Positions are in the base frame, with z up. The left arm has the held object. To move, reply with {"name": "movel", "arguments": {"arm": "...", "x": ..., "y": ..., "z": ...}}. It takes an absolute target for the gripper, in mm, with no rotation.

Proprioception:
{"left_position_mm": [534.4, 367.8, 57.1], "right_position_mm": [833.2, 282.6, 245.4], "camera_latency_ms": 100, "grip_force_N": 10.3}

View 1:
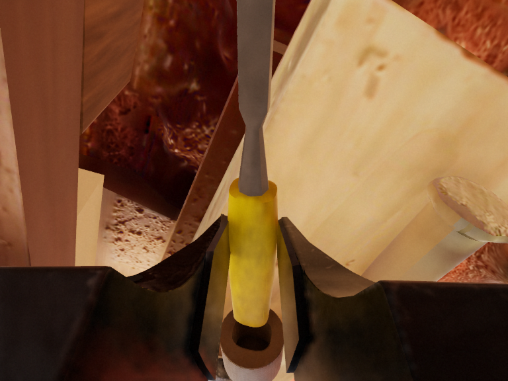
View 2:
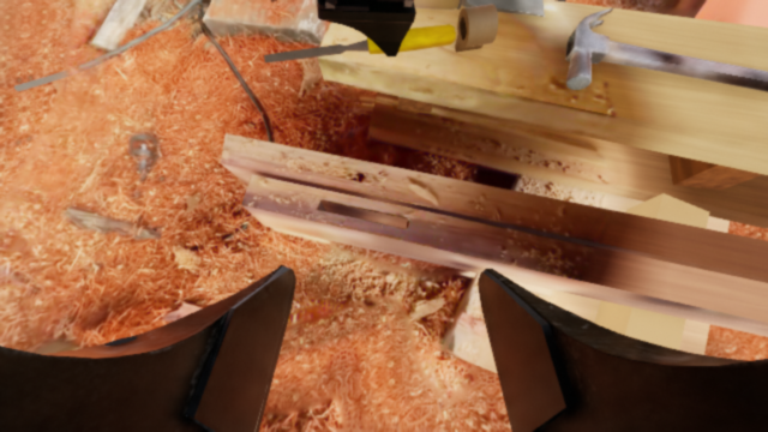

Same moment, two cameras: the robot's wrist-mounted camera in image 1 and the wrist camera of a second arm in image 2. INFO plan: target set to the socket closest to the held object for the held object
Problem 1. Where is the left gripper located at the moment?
[534.4, 367.8, 57.1]
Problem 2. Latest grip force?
10.3 N
